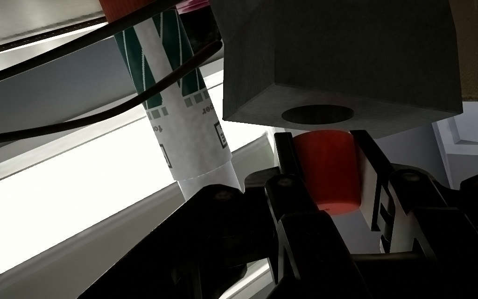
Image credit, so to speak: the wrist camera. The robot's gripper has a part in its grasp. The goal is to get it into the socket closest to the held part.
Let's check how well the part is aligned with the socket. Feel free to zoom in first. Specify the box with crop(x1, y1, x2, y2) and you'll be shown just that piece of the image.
crop(230, 70, 400, 240)
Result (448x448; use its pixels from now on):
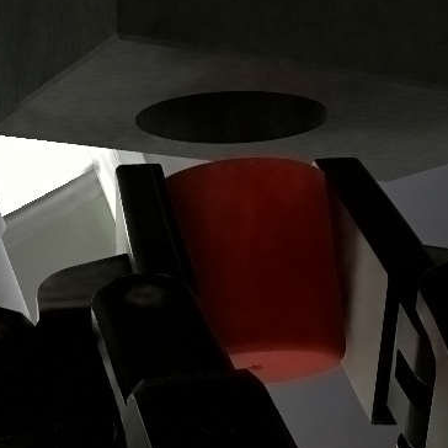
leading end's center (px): [236, 191]
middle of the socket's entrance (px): [231, 119]
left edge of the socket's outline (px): [135, 122]
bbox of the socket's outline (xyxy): [135, 91, 329, 143]
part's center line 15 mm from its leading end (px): [247, 289]
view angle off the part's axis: 70°
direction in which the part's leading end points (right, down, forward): [-0.04, -0.94, 0.35]
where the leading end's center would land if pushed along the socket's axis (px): [234, 119]
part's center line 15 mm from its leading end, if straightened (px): [238, 292]
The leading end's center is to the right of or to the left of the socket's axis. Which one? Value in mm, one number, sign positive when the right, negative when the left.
+1
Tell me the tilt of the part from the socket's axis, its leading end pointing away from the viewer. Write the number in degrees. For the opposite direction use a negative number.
+8
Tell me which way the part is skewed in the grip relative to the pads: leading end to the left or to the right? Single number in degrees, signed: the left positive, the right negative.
0
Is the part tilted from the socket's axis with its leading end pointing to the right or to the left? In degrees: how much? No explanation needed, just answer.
left, 5°
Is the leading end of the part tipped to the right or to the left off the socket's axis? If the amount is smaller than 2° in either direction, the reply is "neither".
left
